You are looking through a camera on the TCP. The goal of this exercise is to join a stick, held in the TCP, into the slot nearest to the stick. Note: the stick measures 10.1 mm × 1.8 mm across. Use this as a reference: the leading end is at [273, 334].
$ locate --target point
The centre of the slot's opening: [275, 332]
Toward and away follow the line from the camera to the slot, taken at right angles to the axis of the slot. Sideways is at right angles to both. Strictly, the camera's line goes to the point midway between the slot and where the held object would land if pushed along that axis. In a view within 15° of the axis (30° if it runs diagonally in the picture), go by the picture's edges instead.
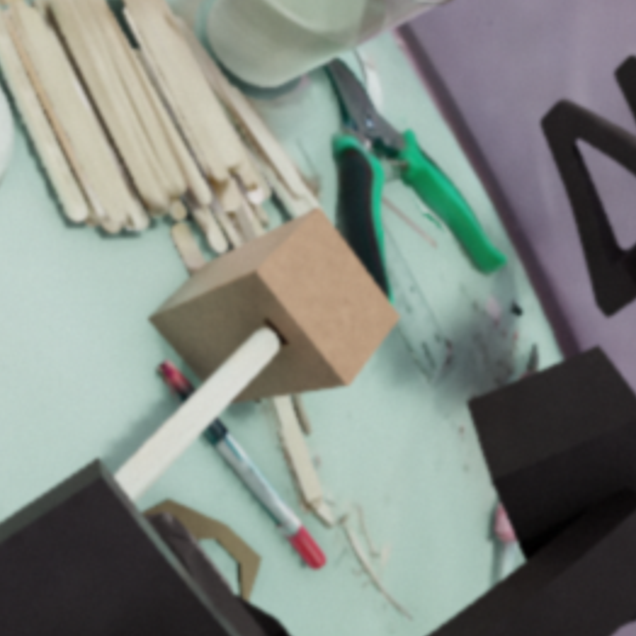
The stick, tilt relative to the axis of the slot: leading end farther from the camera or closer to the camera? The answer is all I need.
farther

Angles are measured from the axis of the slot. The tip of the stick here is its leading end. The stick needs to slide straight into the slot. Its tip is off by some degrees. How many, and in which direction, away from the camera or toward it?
6.2 degrees, away from the camera.

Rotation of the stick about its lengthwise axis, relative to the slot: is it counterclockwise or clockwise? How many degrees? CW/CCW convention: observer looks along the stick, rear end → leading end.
Can't tell exactly from this view: probably between 18.0° clockwise and 20.0° counterclockwise. A closer look or another angle would help.

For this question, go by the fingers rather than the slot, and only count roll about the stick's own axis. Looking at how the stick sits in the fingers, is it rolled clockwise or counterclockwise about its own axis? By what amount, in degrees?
Hard to tell from this view: somewhere between 4.0° clockwise and 34.0° counterclockwise. I'd look again from closer, or from another side.

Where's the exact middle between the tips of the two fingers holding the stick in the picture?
[88, 529]

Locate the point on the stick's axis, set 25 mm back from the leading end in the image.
[230, 378]

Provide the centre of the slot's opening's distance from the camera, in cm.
24.0 cm

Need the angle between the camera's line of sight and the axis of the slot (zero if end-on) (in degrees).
59.1

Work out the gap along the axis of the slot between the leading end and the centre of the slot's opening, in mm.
1.1

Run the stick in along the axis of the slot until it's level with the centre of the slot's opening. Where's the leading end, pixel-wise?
[275, 332]

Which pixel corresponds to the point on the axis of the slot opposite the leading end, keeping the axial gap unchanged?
[274, 334]

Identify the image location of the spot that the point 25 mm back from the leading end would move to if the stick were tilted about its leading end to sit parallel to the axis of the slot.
[230, 383]
